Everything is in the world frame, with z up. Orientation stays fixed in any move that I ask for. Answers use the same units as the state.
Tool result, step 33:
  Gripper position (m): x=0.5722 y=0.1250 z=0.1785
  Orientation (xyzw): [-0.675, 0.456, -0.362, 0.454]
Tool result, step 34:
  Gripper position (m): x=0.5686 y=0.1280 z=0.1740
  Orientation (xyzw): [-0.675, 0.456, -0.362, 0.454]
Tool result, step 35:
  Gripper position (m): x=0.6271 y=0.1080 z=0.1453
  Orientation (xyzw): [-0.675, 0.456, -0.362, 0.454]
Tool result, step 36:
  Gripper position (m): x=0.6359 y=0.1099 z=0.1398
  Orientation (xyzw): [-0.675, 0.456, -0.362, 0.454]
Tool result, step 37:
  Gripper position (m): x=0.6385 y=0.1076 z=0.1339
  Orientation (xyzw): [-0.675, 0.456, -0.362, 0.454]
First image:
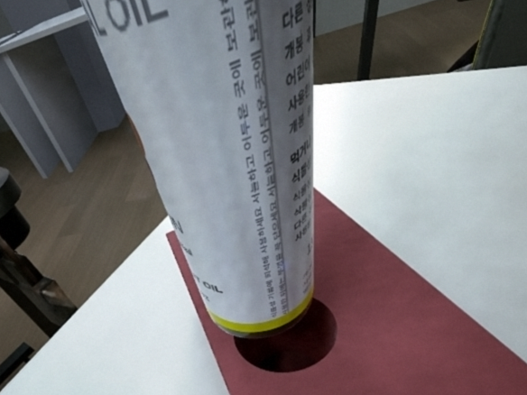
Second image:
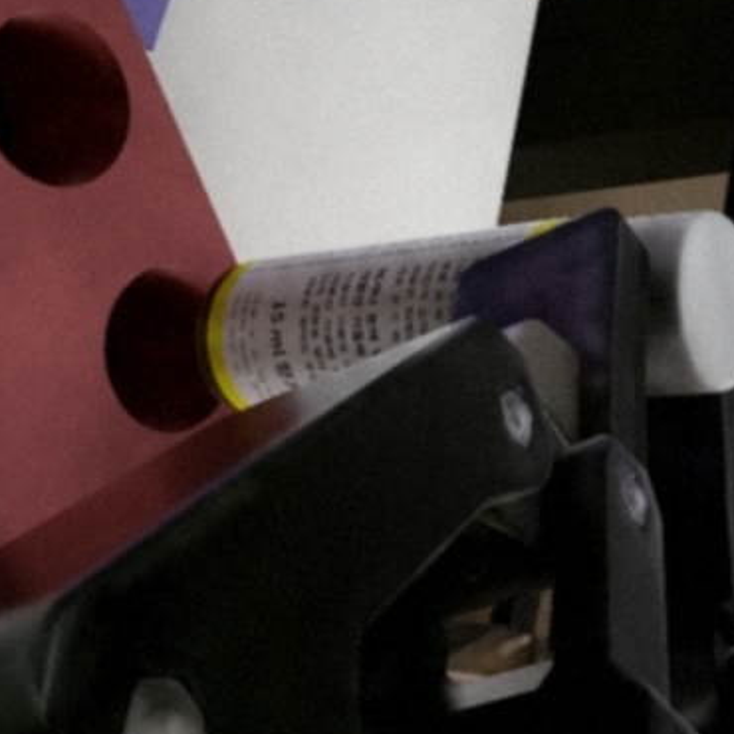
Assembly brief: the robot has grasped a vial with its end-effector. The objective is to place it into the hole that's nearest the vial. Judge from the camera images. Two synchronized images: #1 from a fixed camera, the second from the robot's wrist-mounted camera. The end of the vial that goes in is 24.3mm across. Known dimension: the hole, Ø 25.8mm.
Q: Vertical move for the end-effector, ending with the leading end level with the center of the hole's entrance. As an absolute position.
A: x=0.6385 y=0.1076 z=0.1219
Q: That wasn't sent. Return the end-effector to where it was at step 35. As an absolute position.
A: x=0.6271 y=0.1080 z=0.1453
